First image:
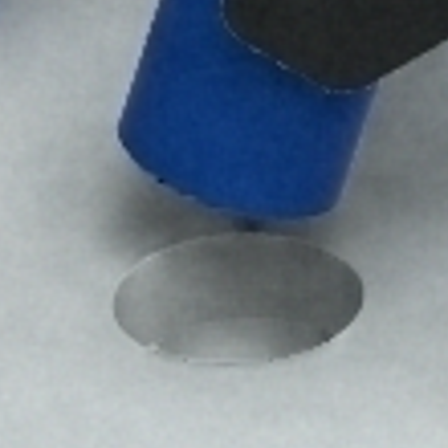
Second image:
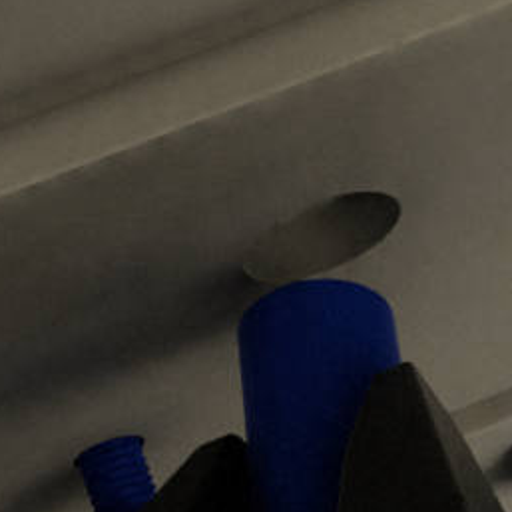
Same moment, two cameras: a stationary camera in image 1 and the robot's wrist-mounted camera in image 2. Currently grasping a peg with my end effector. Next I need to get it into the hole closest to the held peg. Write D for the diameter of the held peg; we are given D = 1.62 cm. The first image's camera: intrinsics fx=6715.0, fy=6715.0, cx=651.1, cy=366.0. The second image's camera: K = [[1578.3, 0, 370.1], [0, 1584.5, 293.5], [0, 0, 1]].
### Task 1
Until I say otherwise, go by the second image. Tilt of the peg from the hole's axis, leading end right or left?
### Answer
Right
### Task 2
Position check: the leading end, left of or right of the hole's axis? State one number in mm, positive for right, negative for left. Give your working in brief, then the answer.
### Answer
Leading end at (315, 325), hole at (322, 239)
Gap along the axis ≈ 7.9 mm
Pushed straight in, it lands at (289, 260)
Its miss has a component of 39.1 px left
Scale that way ≈ 9.61 px/mm
Offset = 39.1 / 9.61 = 4.1 mm
So: -4.1
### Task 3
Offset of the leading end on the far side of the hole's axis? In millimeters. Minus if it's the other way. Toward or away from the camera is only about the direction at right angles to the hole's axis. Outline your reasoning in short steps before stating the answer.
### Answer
The second image: leading end at (315, 325), hole at (322, 239)
The first image: leading end at (227, 166), hole at (237, 296)
Let g be the gap along the axis, d the offset away from the second image's camera, and s the offset to the right in the second image
s ≈ -4.1 mm
In the second image it looks 7.9 mm out along the axis: 0.92 g + 0.4 d + 0.01 s = 7.9
In the first image it looks -0.1 mm across the axis (right is positive): -0.93 d - 0.36 s = -0.1
Solving: g = 7.9 mm, d = 1.7 mm
So: 1.7
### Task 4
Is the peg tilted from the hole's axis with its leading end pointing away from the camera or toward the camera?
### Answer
Away
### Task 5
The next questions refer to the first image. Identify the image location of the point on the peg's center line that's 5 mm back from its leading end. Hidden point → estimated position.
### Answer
(249, 103)
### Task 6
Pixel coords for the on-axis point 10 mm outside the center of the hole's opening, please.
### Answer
(230, 171)
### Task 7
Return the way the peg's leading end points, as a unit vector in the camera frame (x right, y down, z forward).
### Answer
[-0.32, 0.86, 0.41]
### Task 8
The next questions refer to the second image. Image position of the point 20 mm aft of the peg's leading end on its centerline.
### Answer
(336, 492)
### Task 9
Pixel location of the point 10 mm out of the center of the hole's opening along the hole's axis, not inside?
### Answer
(357, 322)
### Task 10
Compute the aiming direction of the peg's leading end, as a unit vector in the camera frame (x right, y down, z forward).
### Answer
[-0.12, -0.78, 0.62]
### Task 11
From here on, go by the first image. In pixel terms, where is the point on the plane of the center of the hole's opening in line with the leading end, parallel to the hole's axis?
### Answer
(233, 264)
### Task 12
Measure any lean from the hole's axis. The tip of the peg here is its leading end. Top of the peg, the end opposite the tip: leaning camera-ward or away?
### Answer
Away
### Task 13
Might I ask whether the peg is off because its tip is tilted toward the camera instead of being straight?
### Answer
Yes
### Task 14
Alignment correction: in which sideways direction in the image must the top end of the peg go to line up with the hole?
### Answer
Left
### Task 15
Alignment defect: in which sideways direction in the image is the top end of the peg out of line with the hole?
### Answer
Right
